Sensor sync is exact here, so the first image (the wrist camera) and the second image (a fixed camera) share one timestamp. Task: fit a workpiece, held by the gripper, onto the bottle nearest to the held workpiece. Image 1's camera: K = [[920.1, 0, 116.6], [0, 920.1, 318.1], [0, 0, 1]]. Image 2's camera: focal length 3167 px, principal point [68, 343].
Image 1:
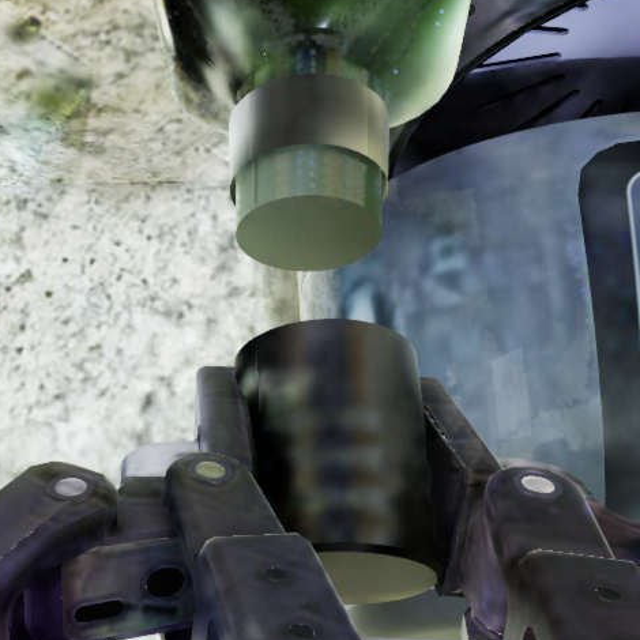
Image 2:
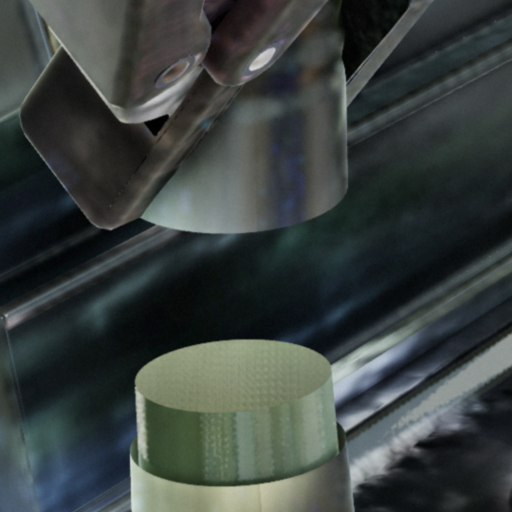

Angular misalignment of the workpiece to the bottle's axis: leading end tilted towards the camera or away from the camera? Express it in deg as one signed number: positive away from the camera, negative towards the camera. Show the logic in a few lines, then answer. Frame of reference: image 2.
Leading end at [233, 187]
10 mm back along its center line: [230, 118]
If it were straight, that would be at [228, 116]
The difference has a component of 1.8 px towards the camera
At about 2.17 px/mm, that's 1.8 / 2.17 = 0.8 mm
Its back end leans asin(0.8 / 10) = 5° that way, so its leading end points away from the camera
Answer: 5

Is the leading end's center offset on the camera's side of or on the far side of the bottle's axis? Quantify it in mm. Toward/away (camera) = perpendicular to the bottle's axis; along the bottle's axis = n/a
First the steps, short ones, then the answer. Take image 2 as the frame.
Image 2: leading end at [233, 187], bottle at [232, 374]
Image 1: leading end at [323, 364], bottle at [307, 236]
Let g be the gap along the axis, d the offset away from image 2's camera, and s the offset to the right in image 2
s ≈ 1.8 mm
In image 2 it looks 25.1 mm out along the axis: 0.93 g + 0.37 d = 25.1
In image 1 it looks 2.8 mm across the axis (right is positive): -0.82 d - 0.58 s = 2.8
Solving: g = 28.9 mm, d = -4.7 mm
Answer: Camera's side, 4.7 mm

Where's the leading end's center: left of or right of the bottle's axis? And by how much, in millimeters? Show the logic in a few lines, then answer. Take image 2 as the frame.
Leading end at [233, 187], bottle at [232, 374]
Gap along the axis ≈ 28.9 mm
Pushed straight on, it lands at [246, 386]
Its miss has a component of 13.3 px right
Scale that way ≈ 7.22 px/mm
Offset = 13.3 / 7.22 = 1.8 mm
Answer: Right, 1.8 mm
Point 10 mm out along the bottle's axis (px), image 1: [307, 281]
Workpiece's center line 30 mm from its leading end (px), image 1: [334, 533]
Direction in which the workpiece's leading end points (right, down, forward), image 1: [0.06, -0.85, 0.52]
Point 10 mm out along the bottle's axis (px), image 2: [228, 307]
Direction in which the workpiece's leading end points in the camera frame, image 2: [0.06, 0.90, 0.43]
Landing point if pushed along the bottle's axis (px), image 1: [322, 223]

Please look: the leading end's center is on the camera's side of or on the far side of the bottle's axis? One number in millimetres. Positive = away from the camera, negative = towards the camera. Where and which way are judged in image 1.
-4.2
